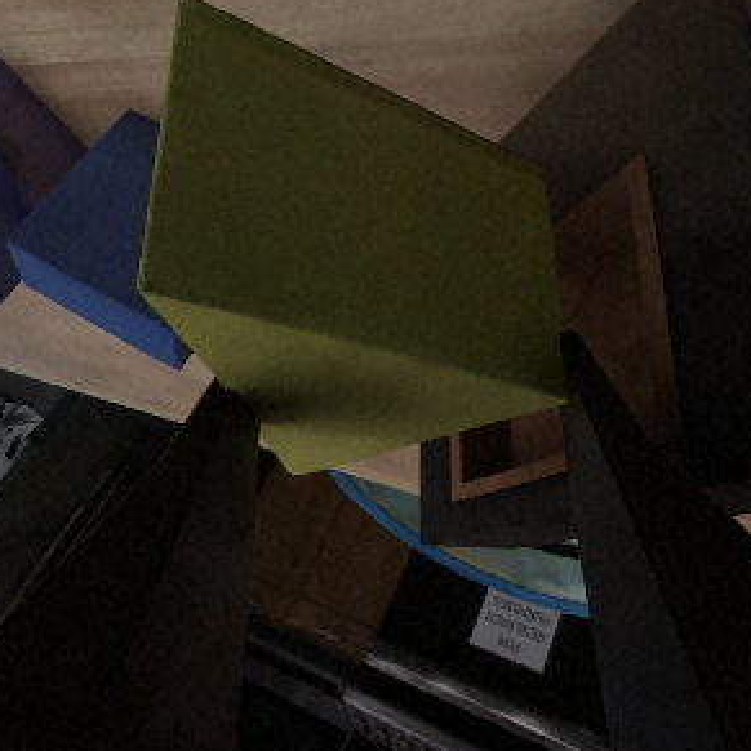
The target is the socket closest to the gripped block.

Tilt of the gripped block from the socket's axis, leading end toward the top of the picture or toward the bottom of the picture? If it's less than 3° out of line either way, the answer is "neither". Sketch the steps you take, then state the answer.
Leading end at (413, 334)
50 mm back along its center line: (175, 273)
If it were straight, that would be at (142, 300)
The difference has a component of 29.4 px toward the top of the picture
At about 6.25 px/mm, that's 29.4 / 6.25 = 4.7 mm
Its back end leans asin(4.7 / 50) = 5° that way, so its leading end points toward the bottom of the picture
=> Down
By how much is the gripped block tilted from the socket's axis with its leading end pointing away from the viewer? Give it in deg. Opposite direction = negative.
20
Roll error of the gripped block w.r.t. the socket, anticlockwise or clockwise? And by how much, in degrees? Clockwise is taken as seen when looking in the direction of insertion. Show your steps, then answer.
Across its leading end, its midline runs from (409, 238) to (417, 444)
Matched to the socket, that would run from (412, 236) to (413, 445)
So it's rolled about 3° anticlockwise
=> Anticlockwise, 3°
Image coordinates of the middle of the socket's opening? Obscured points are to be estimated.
(534, 350)
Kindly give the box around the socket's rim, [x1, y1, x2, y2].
[457, 182, 660, 485]
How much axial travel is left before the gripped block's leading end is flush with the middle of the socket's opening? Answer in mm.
27.7 mm
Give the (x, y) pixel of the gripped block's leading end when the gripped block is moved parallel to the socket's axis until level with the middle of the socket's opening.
(542, 351)
